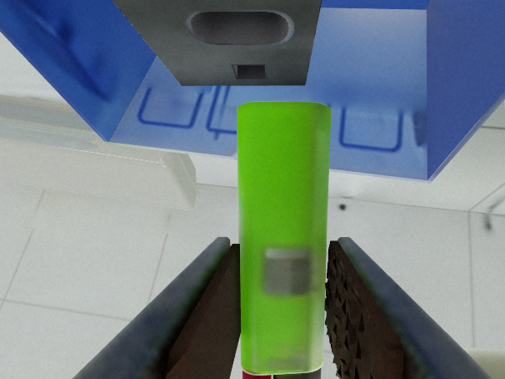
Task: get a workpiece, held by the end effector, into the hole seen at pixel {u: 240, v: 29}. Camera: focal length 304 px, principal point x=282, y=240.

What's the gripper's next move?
Move the workpiece 11 mm to the left and 5 mm away from the viewer. Then push it straight in.
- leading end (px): x=283, y=105
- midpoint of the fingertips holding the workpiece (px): x=283, y=283
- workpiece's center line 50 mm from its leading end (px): x=283, y=288
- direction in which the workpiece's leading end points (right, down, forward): [0.00, -0.99, -0.11]
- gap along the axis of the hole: 21 mm
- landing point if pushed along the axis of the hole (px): x=283, y=19
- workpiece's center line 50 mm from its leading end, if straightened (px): x=284, y=288
